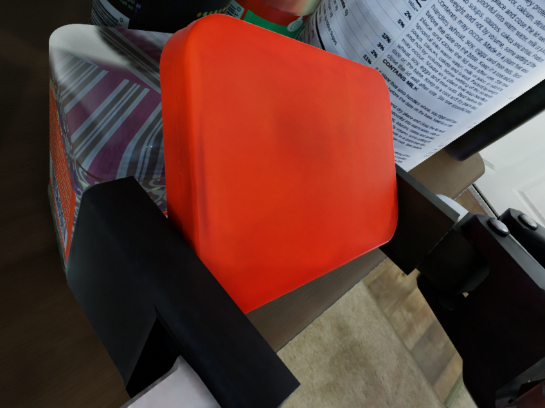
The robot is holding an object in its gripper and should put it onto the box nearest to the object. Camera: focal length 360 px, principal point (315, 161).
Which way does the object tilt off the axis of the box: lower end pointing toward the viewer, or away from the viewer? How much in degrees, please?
10 deg away

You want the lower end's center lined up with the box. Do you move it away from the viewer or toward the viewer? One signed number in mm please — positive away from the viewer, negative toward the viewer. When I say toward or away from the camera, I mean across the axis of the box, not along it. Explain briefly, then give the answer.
Lower end at (302, 160), box at (203, 96)
Gap along the axis ≈ 19.7 mm
Pushed straight on, it lands at (263, 199)
Its miss has a component of 53.7 px toward the viewer
Scale that way ≈ 3.03 px/mm
Offset = 53.7 / 3.03 = 17.7 mm
Answer: 17.7

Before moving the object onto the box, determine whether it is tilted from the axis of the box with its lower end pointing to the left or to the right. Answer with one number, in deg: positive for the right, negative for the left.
-30

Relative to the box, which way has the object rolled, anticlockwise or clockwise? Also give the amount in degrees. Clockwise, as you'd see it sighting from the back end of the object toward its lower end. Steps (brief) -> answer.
Across its lower end, its midline runs from (295, 56) to (309, 264)
Matched to the box, that would run from (292, 56) to (312, 263)
So it's rolled about 3° clockwise
Answer: 3 deg clockwise
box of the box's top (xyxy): [40, 22, 325, 193]
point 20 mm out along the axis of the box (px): (229, 42)
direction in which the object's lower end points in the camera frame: [-0.80, 0.05, 0.60]
